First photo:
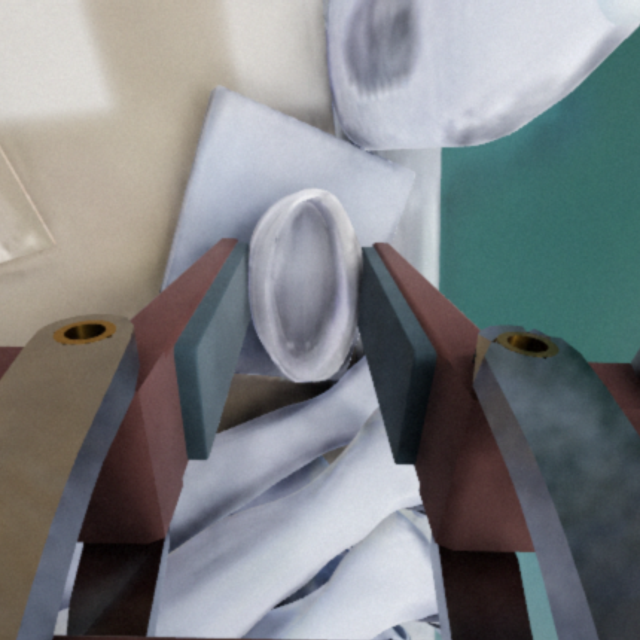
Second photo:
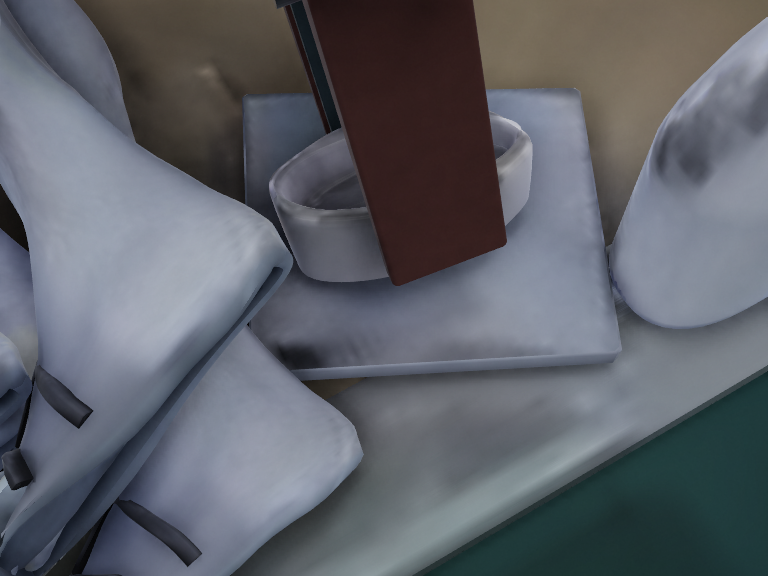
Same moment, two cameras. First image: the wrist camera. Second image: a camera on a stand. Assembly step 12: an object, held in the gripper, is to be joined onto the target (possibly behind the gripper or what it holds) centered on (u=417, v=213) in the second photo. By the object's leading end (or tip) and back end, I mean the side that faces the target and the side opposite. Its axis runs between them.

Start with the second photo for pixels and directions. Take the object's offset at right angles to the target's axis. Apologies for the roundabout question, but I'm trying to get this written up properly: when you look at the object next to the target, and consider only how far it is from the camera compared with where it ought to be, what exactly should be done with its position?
Move it farther from the camera

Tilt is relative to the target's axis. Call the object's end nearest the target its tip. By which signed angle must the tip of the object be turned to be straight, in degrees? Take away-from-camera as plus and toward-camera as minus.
+11°

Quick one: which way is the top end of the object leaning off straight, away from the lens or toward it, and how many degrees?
Away from the lens, 11°

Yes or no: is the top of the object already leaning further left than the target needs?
yes

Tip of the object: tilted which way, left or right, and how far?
5° to the right

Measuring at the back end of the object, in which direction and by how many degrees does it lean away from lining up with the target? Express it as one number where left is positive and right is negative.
+5°

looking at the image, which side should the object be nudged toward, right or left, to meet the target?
right
